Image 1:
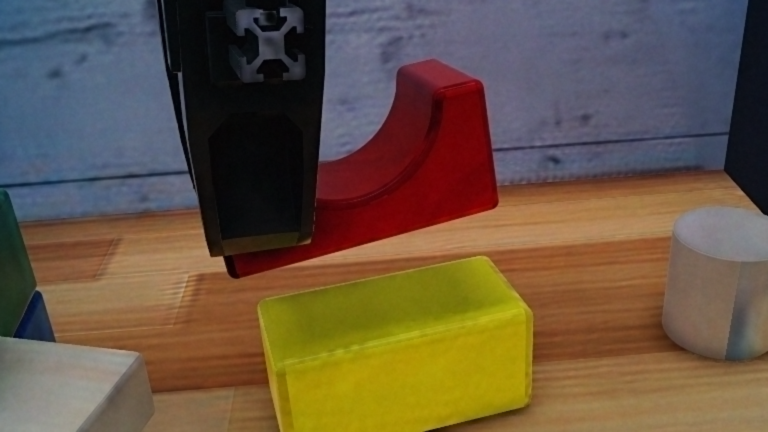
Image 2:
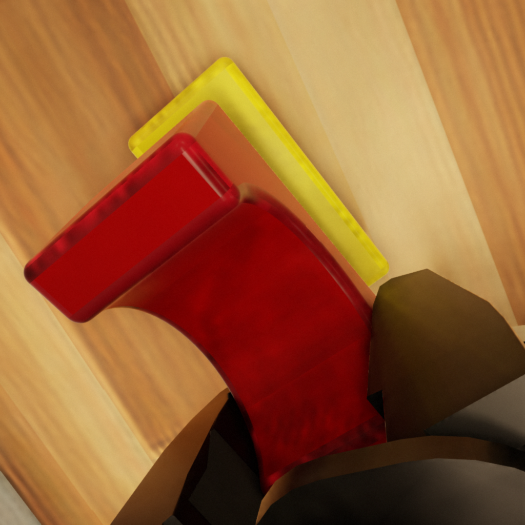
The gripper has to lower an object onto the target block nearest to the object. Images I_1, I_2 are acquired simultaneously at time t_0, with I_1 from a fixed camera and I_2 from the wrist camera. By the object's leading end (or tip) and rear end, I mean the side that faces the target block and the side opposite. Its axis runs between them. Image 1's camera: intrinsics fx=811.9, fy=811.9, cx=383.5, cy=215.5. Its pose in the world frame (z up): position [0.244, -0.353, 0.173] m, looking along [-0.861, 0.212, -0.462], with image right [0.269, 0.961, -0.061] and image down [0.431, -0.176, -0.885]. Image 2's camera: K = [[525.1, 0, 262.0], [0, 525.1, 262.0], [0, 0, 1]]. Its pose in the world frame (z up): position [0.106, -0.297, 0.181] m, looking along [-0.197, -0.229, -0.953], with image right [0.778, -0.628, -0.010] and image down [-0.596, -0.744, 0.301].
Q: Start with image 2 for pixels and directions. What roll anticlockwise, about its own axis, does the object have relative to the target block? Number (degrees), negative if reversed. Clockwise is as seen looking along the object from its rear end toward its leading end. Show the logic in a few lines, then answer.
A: Across its leading end, its midline runs from (200, 315) to (321, 227)
Matched to the target block, that would run from (199, 315) to (322, 228)
So it's rolled about 0°
Final answer: 0

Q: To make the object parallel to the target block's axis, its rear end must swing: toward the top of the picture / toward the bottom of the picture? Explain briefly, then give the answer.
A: Leading end at (258, 273)
20 mm back along its center line: (252, 331)
If it were straight, that would be at (255, 316)
The difference has a component of 15.9 px toward the bottom of the picture
At about 6.03 px/mm, that's 15.9 / 6.03 = 2.6 mm
Its rear end leans asin(2.6 / 20) = 7° that way, so its leading end points toward the top of the picture
Final answer: up

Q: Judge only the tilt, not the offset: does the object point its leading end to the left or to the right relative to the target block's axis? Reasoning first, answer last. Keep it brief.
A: Leading end at (258, 273)
20 mm back along its center line: (252, 331)
If it were straight, that would be at (255, 316)
The difference has a component of 3.6 px to the left
At about 6.56 px/mm, that's 3.6 / 6.56 = 0.5 mm
Its rear end leans asin(0.5 / 20) = 1° that way, so its leading end points to the right
Final answer: right

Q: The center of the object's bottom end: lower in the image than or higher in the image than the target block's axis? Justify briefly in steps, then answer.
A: Leading end at (258, 273), target block at (262, 209)
Gap along the axis ≈ 20.1 mm
Pushed straight on, it lands at (259, 244)
Its miss has a component of 34.9 px toward the bottom of the picture
Scale that way ≈ 4.39 px/mm
Offset = 34.9 / 4.39 = 7.9 mm
Final answer: lower
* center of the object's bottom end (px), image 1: (354, 221)
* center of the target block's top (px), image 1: (391, 303)
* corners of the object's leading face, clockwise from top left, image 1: (219, 232), (455, 170), (502, 209), (231, 284)
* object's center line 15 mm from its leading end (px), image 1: (342, 159)
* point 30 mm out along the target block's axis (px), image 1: (383, 187)
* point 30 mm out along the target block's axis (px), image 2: (261, 247)
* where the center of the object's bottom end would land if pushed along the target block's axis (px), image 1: (361, 296)
